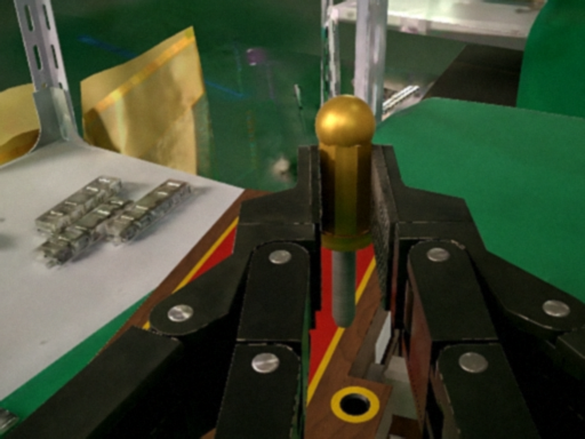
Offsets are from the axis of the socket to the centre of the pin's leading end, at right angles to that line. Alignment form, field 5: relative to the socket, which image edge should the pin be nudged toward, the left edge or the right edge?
Right edge
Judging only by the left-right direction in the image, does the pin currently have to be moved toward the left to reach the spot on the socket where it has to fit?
No
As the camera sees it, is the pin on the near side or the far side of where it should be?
the far side
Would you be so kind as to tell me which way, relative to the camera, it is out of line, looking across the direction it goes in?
Away from the camera
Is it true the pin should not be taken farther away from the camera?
Yes
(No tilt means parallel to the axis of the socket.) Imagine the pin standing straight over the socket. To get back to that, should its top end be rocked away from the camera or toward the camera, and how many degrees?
Toward the camera, 8 degrees.
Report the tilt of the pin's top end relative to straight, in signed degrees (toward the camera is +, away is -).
-8°
